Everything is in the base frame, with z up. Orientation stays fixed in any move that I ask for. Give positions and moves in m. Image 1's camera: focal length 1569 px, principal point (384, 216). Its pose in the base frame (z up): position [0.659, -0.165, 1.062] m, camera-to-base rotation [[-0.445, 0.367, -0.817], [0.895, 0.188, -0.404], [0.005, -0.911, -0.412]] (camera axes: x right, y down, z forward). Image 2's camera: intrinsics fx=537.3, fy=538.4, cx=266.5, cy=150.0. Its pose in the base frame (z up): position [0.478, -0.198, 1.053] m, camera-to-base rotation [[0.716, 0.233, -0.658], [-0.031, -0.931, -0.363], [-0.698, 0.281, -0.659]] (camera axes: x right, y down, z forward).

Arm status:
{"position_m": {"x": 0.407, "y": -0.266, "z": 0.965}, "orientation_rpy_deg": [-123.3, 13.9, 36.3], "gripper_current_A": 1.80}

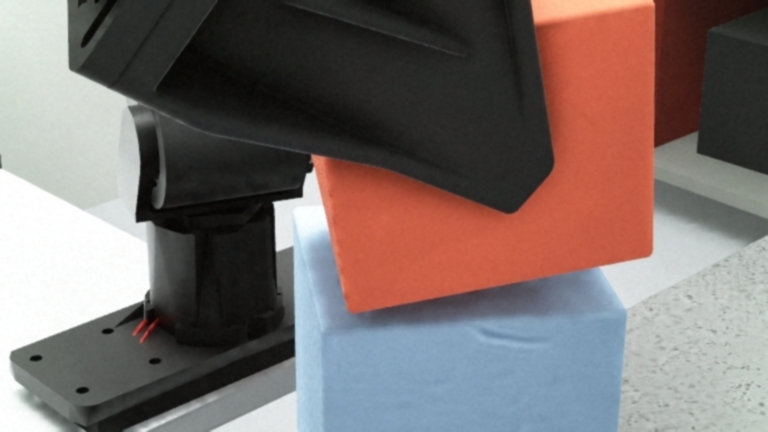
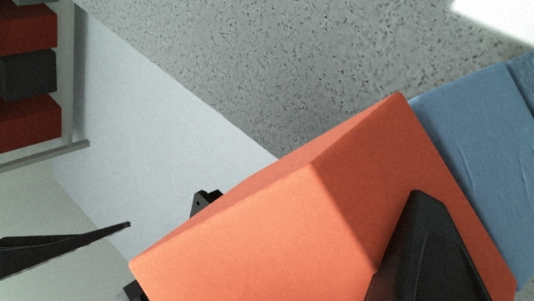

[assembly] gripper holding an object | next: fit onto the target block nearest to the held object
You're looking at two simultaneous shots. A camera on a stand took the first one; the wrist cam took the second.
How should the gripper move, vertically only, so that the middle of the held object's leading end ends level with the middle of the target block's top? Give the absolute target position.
{"x": 0.407, "y": -0.266, "z": 0.951}
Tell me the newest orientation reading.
[-123.3, 13.9, 36.3]
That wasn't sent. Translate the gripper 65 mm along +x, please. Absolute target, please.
{"x": 0.472, "y": -0.266, "z": 0.965}
